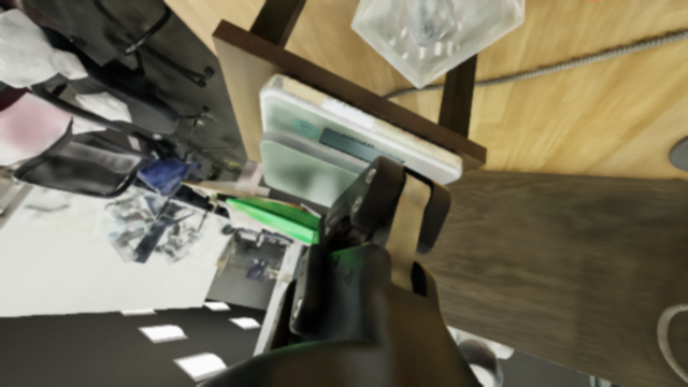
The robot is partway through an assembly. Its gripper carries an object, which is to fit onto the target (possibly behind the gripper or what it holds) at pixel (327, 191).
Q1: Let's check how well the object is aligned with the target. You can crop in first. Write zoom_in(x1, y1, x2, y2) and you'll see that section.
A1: zoom_in(160, 0, 480, 320)
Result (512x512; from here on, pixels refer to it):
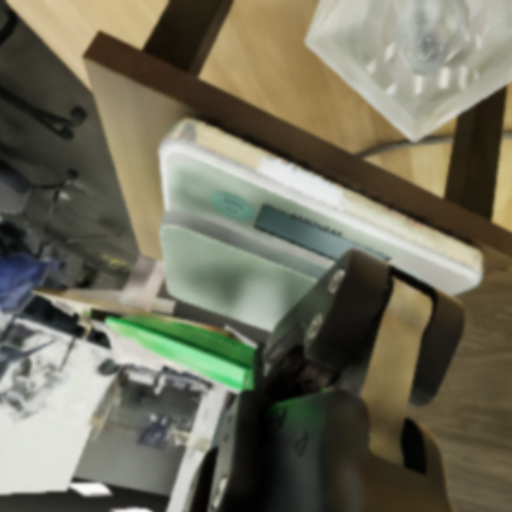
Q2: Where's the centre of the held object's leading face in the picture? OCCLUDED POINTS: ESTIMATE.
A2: x=248, y=361
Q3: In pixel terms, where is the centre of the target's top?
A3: x=267, y=306
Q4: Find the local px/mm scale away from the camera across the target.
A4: 0.4
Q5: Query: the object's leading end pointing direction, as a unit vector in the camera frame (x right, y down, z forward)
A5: [0.37, -0.88, 0.31]
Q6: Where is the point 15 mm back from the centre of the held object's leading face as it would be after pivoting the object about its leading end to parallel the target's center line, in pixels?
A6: x=241, y=382
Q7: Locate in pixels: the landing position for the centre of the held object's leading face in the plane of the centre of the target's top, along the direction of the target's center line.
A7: x=267, y=303
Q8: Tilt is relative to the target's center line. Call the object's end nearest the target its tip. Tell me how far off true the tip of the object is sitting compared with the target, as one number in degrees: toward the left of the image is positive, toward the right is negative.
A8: -6°
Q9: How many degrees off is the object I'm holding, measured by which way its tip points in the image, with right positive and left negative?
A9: 6°
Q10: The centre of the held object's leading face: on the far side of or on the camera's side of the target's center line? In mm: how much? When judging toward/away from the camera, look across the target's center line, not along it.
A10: Hard to tell from this view: probably between 13.0 mm to the camera's side and 6.0 mm to the far side. A closer look or another angle would help.
